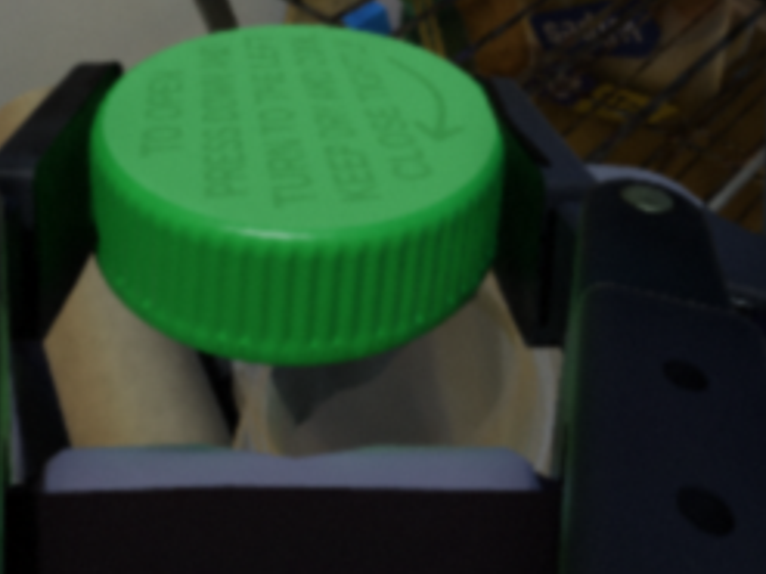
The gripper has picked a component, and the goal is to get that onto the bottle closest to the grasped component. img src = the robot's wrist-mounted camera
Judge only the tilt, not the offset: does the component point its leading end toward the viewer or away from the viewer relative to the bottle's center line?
Toward

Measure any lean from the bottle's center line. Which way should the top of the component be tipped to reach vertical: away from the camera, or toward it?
toward

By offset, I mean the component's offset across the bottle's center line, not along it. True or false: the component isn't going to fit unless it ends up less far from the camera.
True

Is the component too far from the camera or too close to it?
Too far from the camera, by 3 mm.

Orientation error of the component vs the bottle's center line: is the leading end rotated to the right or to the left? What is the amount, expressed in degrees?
20 deg left

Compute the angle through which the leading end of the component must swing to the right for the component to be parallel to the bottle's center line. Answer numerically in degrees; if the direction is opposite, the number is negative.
+20
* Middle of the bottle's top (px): (374, 324)
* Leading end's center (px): (300, 199)
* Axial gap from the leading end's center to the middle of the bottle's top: 29 mm
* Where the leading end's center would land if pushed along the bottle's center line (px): (348, 317)
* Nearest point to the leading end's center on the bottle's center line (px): (329, 204)
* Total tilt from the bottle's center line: 20 deg
